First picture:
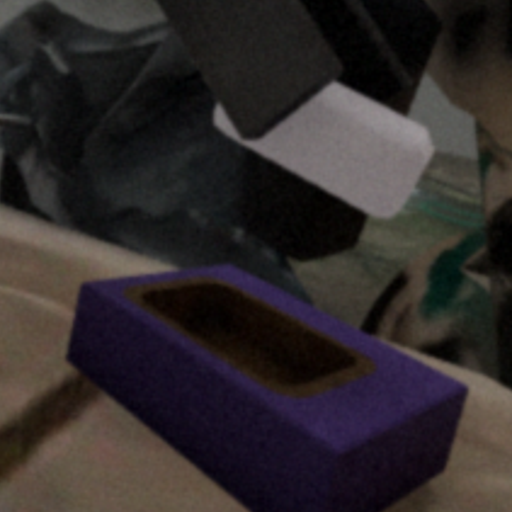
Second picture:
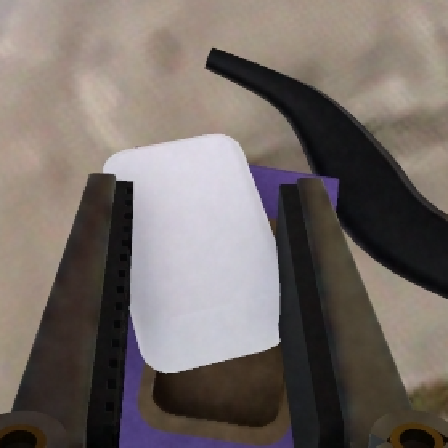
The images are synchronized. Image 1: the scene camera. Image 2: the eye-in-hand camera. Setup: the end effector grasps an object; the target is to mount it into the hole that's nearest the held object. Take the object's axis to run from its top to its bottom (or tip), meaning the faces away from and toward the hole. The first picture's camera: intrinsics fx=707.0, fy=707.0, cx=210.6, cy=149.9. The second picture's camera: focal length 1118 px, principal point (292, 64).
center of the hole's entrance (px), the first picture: (245, 326)
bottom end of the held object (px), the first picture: (307, 164)
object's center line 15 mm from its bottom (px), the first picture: (341, 98)
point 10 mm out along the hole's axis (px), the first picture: (256, 280)
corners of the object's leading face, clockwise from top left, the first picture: (204, 126), (245, 114), (402, 199), (386, 228)
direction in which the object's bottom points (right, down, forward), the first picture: [-0.40, 0.87, 0.30]
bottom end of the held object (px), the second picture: (192, 270)
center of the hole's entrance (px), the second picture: (228, 321)
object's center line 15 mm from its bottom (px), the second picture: (195, 224)
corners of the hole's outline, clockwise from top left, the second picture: (182, 219), (304, 238), (278, 430), (146, 410)
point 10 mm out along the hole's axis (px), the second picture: (231, 308)
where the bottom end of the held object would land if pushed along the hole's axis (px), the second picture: (188, 316)
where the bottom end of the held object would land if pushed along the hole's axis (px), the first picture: (269, 320)
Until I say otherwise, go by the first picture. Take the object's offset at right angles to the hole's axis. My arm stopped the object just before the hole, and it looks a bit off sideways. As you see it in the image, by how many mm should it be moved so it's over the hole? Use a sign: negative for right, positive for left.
+4.5 mm
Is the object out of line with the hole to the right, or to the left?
right
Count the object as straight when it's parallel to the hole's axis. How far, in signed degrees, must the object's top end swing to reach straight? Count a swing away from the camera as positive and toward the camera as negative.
+7°
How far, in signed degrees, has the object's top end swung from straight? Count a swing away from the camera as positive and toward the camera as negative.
-7°
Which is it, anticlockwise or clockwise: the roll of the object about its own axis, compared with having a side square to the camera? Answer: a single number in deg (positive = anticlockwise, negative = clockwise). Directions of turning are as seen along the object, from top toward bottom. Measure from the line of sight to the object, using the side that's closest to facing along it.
-8
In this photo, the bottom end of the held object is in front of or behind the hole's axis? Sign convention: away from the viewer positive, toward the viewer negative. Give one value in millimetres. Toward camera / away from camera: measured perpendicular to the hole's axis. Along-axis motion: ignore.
7.1
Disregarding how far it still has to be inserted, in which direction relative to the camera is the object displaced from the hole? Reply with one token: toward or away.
away
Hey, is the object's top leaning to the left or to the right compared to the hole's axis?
right
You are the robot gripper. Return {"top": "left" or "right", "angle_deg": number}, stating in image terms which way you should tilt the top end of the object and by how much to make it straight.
{"top": "left", "angle_deg": 13}
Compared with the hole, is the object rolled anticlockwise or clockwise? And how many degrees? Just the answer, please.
anticlockwise, 24°
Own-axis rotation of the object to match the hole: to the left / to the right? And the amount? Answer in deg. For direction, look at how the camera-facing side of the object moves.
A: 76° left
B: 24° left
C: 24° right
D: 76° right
B
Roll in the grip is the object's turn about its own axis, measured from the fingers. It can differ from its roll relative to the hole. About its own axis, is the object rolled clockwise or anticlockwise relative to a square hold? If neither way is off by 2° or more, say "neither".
anticlockwise
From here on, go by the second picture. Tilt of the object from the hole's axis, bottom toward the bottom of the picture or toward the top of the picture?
down
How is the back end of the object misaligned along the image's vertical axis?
Tilted up
